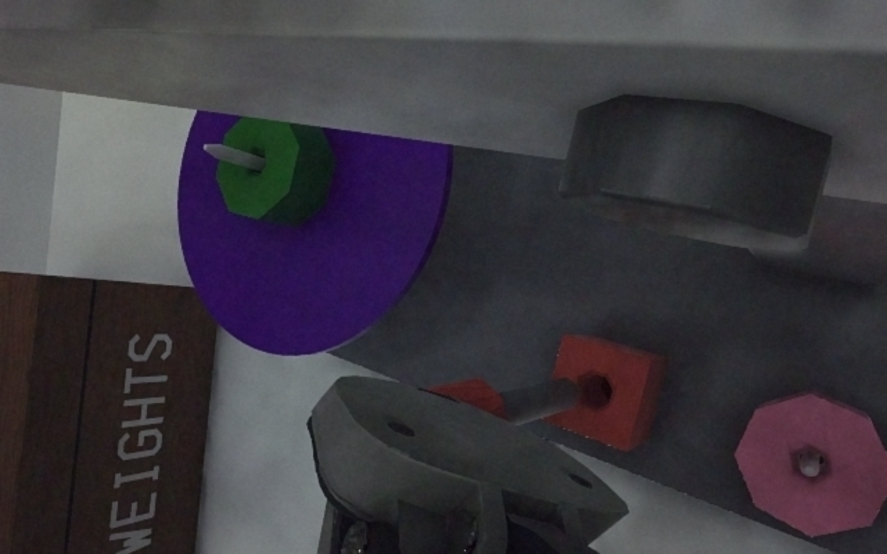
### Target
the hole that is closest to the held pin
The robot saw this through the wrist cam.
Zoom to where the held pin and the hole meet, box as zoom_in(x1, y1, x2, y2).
zoom_in(500, 320, 640, 460)
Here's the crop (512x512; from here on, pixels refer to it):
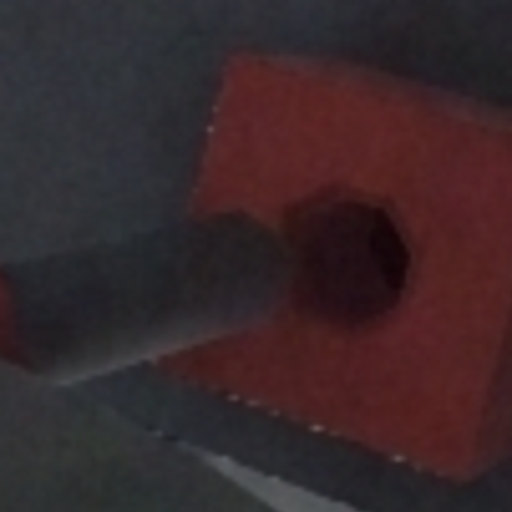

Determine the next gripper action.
Tilt the held pin's back end 12° nearer to the camera, pivoting on its leading end. Shift the held pin 0.002 m toward the bottom of the picture and 0.002 m nearer to the camera. Then push it straight in.

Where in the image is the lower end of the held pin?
(259, 262)

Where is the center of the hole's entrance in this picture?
(342, 261)

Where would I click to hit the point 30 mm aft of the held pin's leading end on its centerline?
(64, 315)

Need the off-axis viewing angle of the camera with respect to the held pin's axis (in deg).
32°

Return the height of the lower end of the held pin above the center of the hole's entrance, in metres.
0.016 m

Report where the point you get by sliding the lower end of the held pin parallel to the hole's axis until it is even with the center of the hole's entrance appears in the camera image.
(317, 249)
